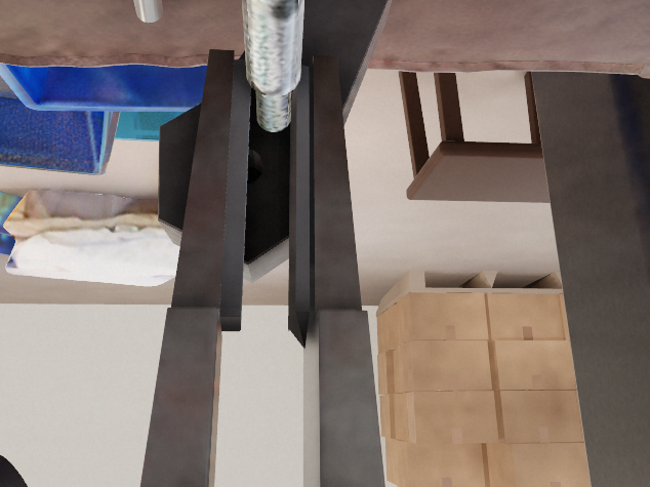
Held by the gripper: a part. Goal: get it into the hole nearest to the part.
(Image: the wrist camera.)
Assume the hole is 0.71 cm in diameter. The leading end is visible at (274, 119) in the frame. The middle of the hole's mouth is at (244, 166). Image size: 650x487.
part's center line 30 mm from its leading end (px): (273, 9)
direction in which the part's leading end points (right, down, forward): [-0.06, 0.53, 0.84]
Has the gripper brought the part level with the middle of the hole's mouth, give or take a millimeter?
no
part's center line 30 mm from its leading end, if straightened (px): (270, 35)
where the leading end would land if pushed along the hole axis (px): (274, 128)
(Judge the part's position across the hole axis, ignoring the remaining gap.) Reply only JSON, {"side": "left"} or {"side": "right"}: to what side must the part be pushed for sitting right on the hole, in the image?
{"side": "left"}
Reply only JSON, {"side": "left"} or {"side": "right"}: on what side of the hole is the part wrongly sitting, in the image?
{"side": "right"}
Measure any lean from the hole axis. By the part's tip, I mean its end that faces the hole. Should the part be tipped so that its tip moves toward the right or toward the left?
Its tip should move toward the right.
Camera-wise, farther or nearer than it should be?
Farther
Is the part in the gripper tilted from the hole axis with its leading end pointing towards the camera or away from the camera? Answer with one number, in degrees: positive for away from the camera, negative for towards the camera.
-8.7
